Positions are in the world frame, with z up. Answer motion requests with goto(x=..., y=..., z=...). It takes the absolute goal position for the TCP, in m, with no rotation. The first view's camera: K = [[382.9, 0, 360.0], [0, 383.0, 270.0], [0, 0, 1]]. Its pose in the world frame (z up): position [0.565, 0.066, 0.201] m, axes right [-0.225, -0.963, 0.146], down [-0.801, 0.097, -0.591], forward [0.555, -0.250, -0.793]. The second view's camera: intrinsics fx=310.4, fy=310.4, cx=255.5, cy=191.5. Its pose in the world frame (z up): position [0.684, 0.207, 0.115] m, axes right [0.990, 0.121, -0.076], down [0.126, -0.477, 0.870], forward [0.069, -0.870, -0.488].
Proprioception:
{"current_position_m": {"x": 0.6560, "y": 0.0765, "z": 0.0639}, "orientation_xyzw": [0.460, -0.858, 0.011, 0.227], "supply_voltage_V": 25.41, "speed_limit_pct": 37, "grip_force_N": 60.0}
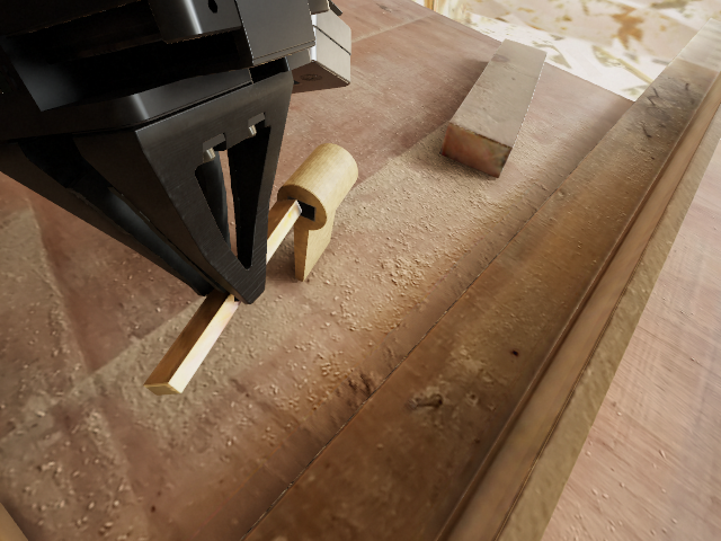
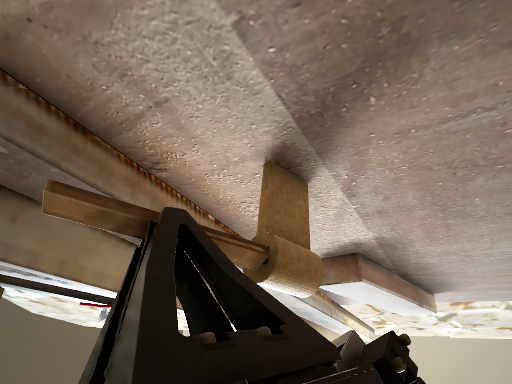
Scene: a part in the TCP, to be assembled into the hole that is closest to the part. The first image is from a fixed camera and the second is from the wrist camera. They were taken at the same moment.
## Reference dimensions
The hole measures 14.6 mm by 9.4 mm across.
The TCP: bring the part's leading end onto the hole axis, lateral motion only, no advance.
goto(x=0.6531, y=0.0725, z=0.0616)
